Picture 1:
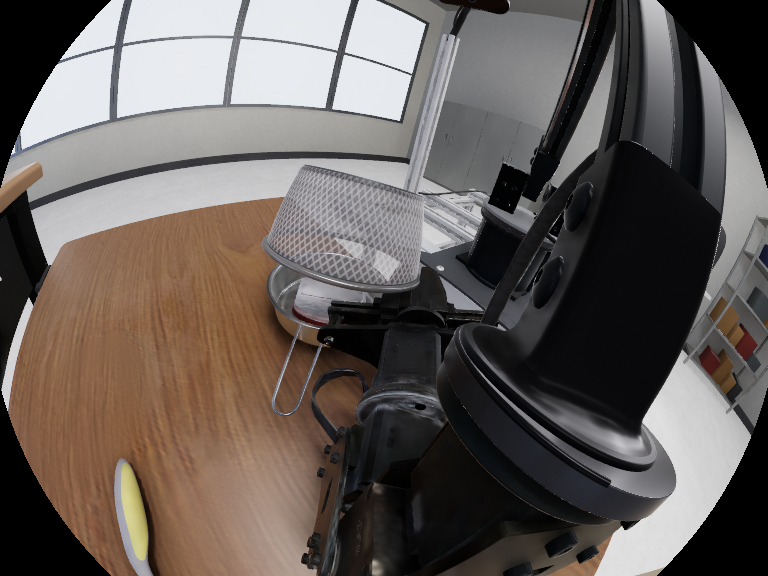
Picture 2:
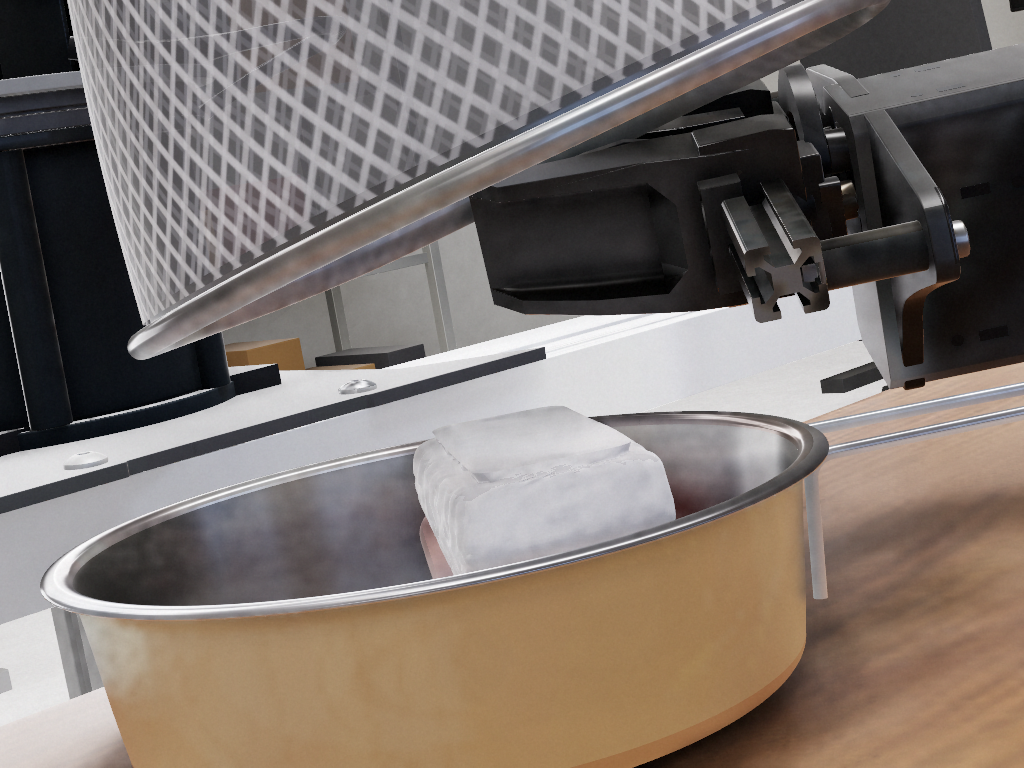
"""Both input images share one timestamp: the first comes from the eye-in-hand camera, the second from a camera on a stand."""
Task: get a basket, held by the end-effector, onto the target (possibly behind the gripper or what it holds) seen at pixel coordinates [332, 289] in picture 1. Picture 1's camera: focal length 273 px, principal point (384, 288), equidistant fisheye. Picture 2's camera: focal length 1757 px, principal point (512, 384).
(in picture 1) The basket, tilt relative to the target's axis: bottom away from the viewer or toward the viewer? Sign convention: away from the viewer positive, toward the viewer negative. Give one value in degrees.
-15

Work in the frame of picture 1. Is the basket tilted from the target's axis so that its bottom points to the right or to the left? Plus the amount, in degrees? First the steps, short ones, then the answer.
Bottom at (342, 257)
50 mm back along its center line: (362, 187)
If it were straight, that would be at (355, 189)
The difference has a component of 6.9 px to the right
At about 1.58 px/mm, that's 6.9 / 1.58 = 4.4 mm
Its back end leans asin(4.4 / 50) = 5° that way, so its bottom points to the left
Final answer: Left, 5 deg

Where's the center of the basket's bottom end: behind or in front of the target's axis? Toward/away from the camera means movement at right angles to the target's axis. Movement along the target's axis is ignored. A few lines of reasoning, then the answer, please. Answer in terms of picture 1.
Picture 1: bottom at (342, 257), target at (332, 289)
Picture 2: bottom at (512, 195), target at (525, 434)
Let g be the gap along the axis, d the offset away from picture 1's camera, and s the offset to the right in picture 1
s ≈ 3.9 mm
In picture 1 it looks 22.5 mm out along the axis: 0.79 g + 0.62 d - 0.01 s = 22.5
In picture 2 it looks 3.9 mm across the axis (right is positive): -0.99 d - 0.14 s = 3.9
Solving: g = 32.1 mm, d = -4.5 mm
Final answer: In front

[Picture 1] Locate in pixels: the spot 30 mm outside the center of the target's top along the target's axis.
(337, 256)

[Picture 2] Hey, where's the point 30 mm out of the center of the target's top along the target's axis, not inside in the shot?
(487, 216)

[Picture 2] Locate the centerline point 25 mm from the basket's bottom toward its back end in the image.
(433, 27)

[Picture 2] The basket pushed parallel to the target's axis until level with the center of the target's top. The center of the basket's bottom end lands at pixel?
(551, 424)

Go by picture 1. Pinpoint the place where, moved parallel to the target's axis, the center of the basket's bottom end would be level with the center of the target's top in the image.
(337, 293)

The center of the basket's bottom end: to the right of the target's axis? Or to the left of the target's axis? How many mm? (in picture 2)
Right, 3.8 mm

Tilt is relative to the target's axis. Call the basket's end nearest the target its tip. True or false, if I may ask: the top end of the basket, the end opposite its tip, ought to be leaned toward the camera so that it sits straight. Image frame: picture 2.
True

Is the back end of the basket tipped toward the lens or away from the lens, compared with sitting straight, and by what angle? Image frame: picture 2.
Away from the lens, 3°

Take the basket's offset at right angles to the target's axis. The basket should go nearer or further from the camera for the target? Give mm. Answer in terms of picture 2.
Nearer, 4.5 mm.

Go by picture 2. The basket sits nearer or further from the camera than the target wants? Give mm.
Further, 4.5 mm.
